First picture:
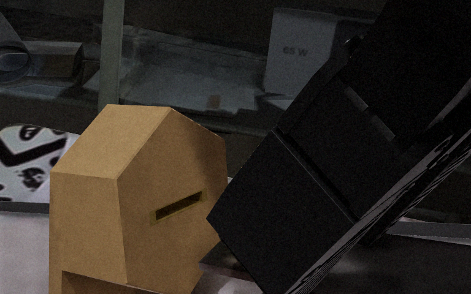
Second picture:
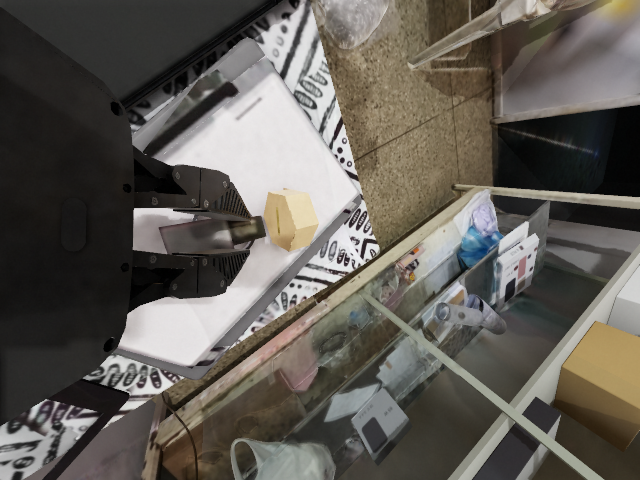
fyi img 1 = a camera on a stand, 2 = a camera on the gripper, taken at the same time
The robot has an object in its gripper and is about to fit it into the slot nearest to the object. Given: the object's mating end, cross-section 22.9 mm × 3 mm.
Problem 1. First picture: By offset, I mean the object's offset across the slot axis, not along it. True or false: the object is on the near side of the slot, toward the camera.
False
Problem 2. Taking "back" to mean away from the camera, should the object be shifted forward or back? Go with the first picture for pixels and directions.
forward
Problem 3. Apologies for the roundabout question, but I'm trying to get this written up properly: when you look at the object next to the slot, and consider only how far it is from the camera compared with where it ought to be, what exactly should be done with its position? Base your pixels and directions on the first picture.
Move it closer to the camera
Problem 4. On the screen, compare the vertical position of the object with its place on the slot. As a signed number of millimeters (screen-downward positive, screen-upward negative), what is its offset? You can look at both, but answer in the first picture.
+11 mm
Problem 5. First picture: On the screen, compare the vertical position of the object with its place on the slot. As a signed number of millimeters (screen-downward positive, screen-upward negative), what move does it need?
-11 mm
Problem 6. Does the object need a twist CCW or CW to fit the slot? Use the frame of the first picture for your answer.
It needs an 11° twist CW.
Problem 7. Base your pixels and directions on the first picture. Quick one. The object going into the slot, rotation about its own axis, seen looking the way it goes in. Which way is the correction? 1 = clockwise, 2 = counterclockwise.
1
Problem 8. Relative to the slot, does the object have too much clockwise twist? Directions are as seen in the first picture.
No.
